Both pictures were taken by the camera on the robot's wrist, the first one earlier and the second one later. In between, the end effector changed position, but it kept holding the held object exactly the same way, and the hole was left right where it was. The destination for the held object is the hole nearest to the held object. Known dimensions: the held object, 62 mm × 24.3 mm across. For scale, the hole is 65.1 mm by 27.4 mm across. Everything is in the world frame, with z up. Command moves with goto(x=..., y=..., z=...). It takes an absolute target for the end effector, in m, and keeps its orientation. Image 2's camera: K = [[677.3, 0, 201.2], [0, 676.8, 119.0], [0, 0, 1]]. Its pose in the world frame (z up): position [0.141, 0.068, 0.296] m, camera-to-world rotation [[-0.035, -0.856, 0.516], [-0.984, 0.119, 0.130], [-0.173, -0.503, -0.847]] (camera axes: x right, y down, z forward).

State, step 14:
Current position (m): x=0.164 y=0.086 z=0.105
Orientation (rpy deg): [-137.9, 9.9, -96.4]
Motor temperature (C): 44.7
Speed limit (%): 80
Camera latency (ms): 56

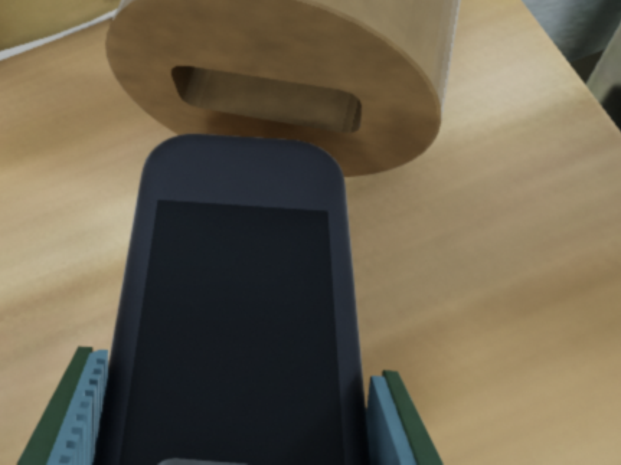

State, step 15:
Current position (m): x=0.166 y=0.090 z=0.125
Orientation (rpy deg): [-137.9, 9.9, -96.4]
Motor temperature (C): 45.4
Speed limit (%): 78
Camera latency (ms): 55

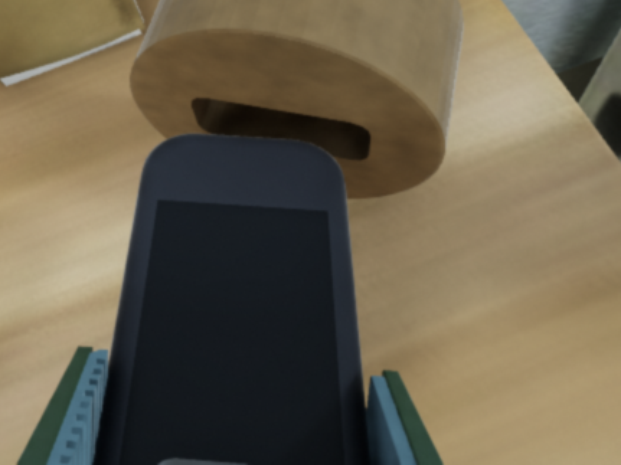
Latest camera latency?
55 ms
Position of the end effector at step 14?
x=0.164 y=0.086 z=0.105
